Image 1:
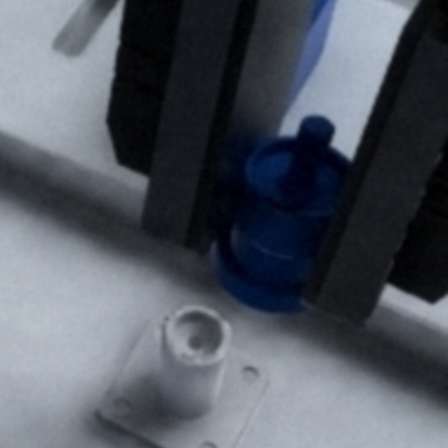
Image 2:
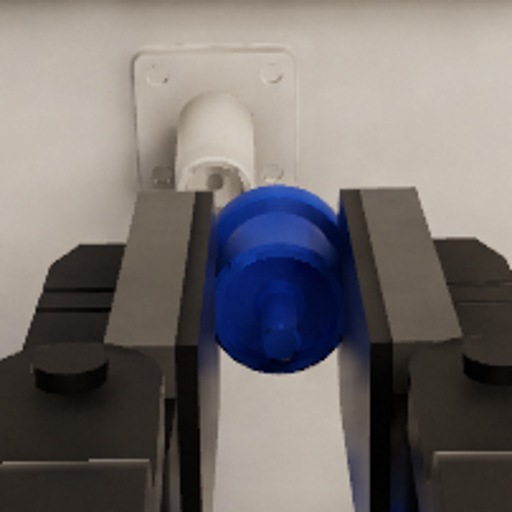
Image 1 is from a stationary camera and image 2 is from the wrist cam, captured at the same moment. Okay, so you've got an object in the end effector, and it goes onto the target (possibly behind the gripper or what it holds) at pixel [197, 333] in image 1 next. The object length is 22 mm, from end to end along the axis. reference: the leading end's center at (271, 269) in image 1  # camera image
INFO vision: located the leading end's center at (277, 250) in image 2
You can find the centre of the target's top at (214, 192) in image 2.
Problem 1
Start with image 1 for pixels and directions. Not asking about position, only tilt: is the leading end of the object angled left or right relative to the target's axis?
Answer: Left

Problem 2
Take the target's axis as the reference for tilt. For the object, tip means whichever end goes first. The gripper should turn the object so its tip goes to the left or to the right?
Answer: So the tip goes to the right.

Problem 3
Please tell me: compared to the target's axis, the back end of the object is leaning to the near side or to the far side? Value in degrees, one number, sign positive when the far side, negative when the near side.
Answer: 10

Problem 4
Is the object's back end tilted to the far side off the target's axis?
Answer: Yes
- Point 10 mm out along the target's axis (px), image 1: (206, 290)
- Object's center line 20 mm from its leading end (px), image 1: (314, 136)
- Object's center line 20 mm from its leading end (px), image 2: (280, 336)
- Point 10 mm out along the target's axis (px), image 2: (214, 243)
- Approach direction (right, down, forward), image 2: [-0.05, -0.50, 0.87]
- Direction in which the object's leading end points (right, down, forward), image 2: [-0.04, -0.33, 0.94]
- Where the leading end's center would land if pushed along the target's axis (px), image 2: (273, 169)
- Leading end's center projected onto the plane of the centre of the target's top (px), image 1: (252, 339)
